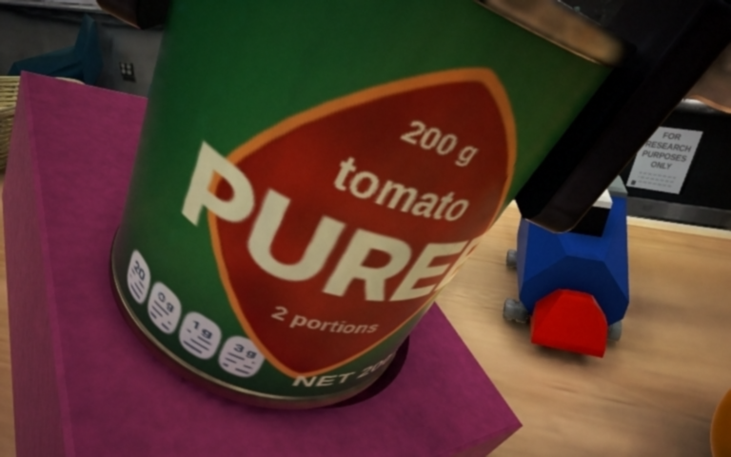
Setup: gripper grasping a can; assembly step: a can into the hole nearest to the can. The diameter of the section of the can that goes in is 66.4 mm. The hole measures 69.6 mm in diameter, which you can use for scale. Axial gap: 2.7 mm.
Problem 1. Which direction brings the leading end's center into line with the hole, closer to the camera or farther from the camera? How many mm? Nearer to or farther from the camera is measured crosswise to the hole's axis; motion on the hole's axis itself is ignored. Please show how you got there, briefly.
Leading end at [270, 277], hole at [287, 278]
Gap along the axis ≈ 2.7 mm
Pushed straight in, it lands at [265, 285]
Its miss has a component of 16.8 px closer to the camera
Scale that way ≈ 2.73 px/mm
Offset = 16.8 / 2.73 = 6.2 mm
=> farther, 6.2 mm

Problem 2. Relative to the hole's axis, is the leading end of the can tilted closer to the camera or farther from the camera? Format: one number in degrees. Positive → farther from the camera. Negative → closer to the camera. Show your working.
Leading end at [270, 277]
50 mm back along its center line: [362, 83]
If it were straight, that would be at [377, 88]
The difference has a component of 3.0 px closer to the camera
At about 1.49 px/mm, that's 3.0 / 1.49 = 2.0 mm
Its tail end leans asin(2.0 / 50) = 2° that way, so its leading end points farther from the camera
=> +2

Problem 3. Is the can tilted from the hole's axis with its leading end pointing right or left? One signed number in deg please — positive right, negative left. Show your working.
Leading end at [270, 277]
50 mm back along its center line: [362, 83]
If it were straight, that would be at [377, 88]
The difference has a component of 15.0 px left
At about 5.68 px/mm, that's 15.0 / 5.68 = 2.6 mm
Its tail end leans asin(2.6 / 50) = 3° that way, so its leading end points right
=> +3

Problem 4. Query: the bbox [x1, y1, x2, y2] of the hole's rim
[134, 187, 408, 408]

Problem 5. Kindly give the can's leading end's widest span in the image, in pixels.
301 px

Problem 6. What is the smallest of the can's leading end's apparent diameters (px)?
208 px

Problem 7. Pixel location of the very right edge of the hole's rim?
[408, 346]

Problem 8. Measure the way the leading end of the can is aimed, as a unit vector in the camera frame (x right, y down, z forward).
[-0.43, 0.73, 0.52]
